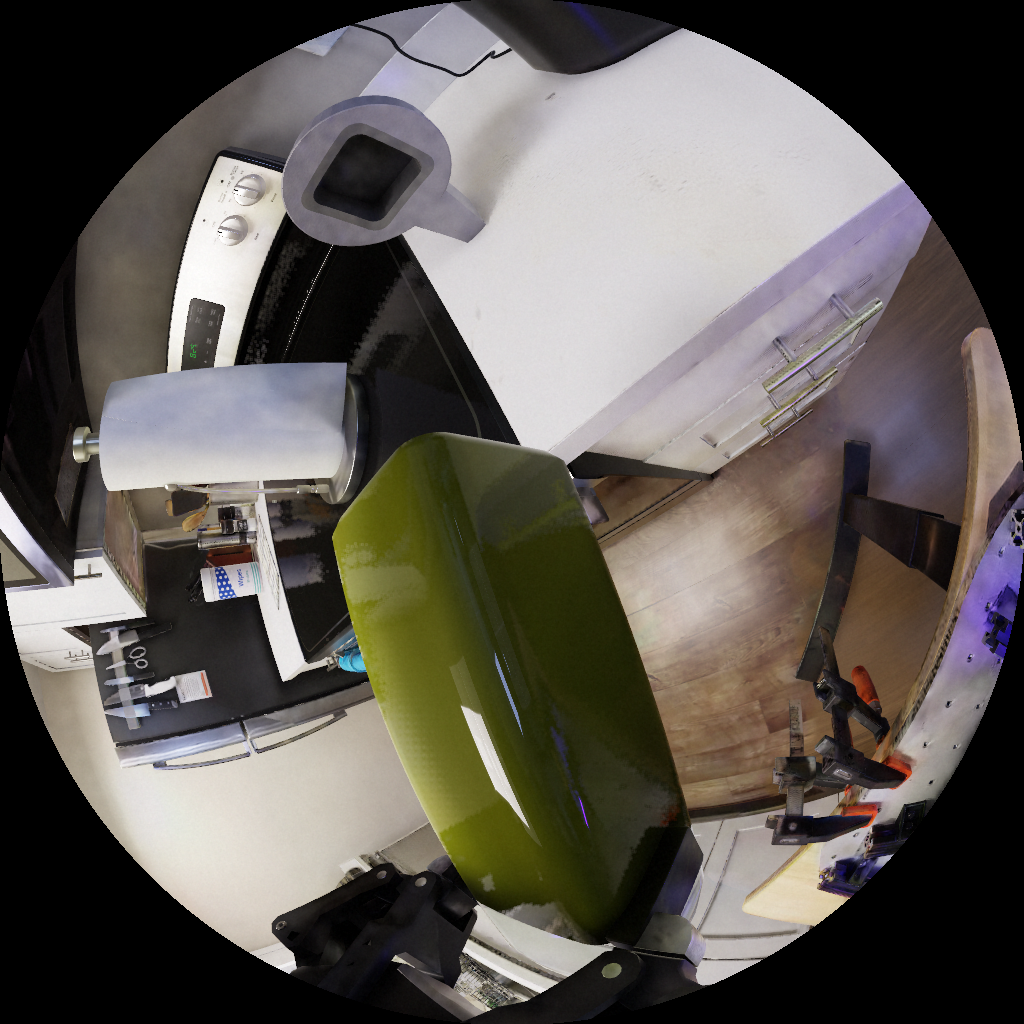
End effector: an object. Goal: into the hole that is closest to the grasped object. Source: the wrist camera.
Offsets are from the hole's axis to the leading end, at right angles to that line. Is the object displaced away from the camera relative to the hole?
No
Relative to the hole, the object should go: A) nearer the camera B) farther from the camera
B
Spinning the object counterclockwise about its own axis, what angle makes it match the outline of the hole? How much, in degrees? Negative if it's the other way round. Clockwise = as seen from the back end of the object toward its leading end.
1
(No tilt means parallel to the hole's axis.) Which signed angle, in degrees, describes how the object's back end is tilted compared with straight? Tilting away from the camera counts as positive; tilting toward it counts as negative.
-4°
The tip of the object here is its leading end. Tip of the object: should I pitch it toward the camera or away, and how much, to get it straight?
Toward, 4°
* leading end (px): (444, 490)
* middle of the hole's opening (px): (366, 180)
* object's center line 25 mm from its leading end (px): (469, 571)
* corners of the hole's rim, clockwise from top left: (354, 130), (427, 164), (379, 224), (308, 201)
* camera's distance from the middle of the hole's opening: 29.1 cm
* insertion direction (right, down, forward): [-0.33, -0.92, 0.19]
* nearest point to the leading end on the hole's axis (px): (444, 493)
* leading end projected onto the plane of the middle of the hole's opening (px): (366, 175)
